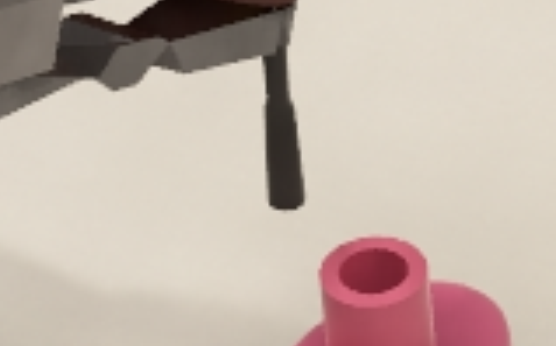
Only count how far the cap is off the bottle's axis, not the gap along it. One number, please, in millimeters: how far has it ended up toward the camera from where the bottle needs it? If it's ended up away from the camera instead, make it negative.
-3.6 mm
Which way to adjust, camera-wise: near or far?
Near.
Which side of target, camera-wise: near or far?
Far.
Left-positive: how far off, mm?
8.0 mm
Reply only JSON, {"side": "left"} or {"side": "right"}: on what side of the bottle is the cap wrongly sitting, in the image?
{"side": "left"}
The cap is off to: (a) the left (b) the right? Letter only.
a
